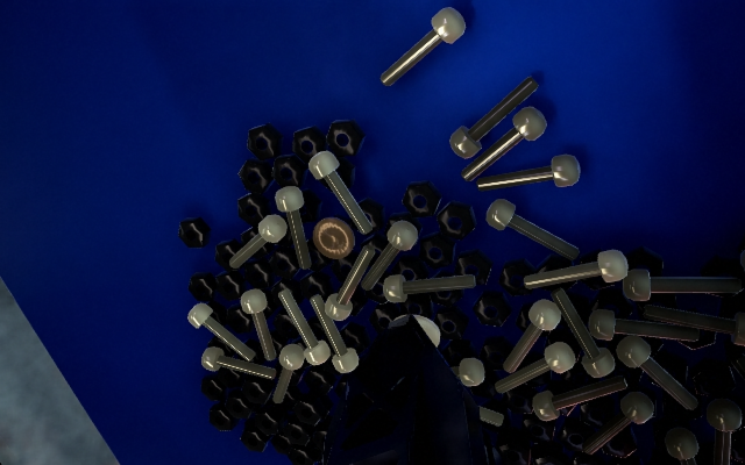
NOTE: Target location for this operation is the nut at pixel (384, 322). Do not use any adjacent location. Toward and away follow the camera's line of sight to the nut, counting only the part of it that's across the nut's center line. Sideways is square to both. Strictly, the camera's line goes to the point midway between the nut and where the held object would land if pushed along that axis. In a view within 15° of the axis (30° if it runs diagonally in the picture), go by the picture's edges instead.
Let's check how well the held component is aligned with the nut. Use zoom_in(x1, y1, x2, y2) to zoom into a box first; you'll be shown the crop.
zoom_in(330, 260, 490, 420)
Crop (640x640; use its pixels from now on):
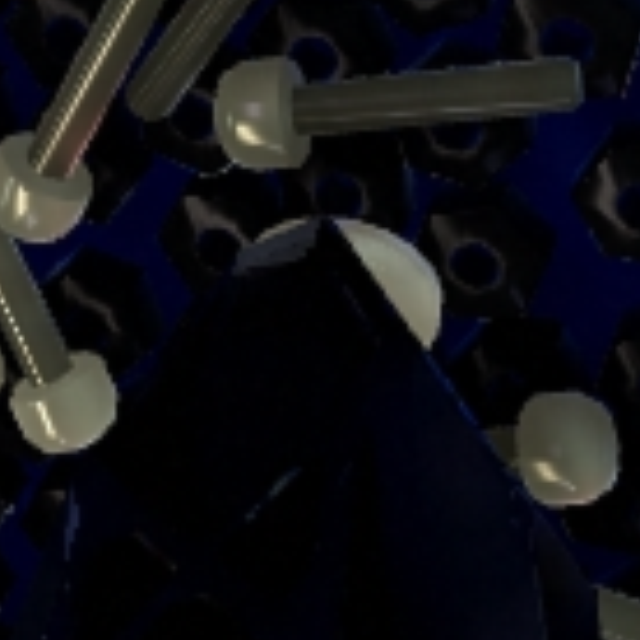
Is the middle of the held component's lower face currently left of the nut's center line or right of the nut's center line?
Right
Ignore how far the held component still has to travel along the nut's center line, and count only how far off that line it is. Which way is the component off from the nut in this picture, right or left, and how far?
Right, 7 mm
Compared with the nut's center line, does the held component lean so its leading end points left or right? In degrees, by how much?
Left, 13 deg
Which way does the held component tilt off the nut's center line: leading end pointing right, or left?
Left
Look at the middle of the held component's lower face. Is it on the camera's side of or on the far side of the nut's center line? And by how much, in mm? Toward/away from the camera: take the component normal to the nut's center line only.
Camera's side, 5 mm
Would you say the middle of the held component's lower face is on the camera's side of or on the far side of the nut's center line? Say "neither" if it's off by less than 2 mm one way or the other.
Camera's side
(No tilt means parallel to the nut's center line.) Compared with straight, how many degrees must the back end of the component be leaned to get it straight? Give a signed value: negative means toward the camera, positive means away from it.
-13°
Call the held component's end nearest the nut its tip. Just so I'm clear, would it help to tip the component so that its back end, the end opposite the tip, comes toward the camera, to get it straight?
Yes
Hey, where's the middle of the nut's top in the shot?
[219, 249]
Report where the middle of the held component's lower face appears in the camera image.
[340, 287]
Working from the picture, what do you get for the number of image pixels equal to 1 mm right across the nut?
17.0
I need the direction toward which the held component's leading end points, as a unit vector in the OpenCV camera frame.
[0.19, -0.64, 0.74]
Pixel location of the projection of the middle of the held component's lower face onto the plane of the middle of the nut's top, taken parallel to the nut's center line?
[357, 254]
